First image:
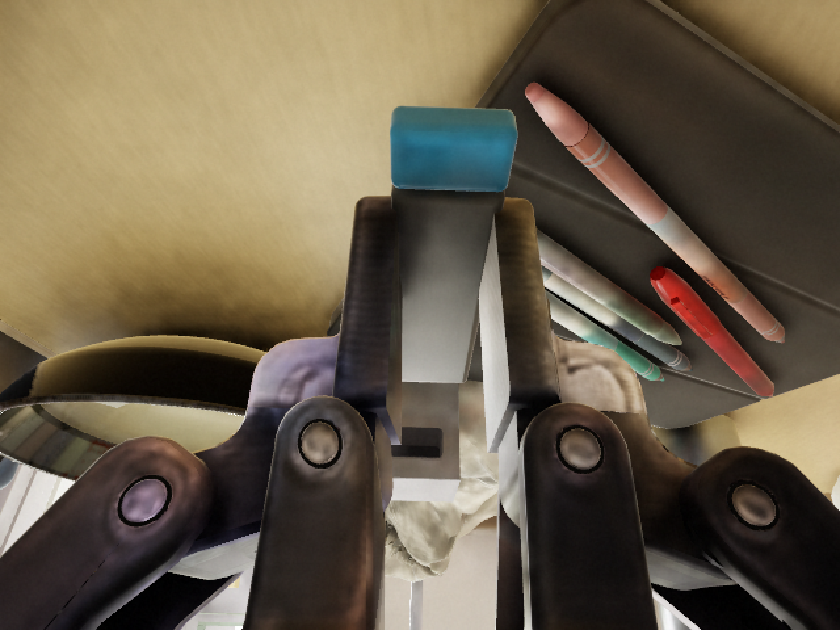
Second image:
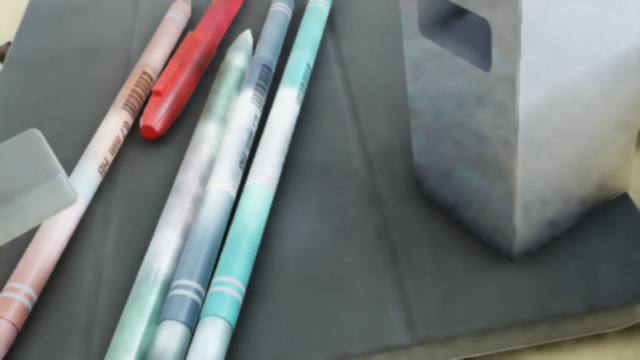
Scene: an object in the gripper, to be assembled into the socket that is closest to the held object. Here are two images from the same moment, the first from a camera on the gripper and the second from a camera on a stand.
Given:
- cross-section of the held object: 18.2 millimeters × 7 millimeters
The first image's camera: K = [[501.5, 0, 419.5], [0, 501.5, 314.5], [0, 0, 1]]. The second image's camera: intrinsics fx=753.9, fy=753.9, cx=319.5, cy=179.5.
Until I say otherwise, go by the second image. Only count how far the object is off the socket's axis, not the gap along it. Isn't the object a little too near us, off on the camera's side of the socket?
Yes
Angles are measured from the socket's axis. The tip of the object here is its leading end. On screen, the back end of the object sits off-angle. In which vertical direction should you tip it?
Up
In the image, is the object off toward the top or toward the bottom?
Top
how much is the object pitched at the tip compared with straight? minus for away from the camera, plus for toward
+3°
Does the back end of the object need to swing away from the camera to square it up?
No
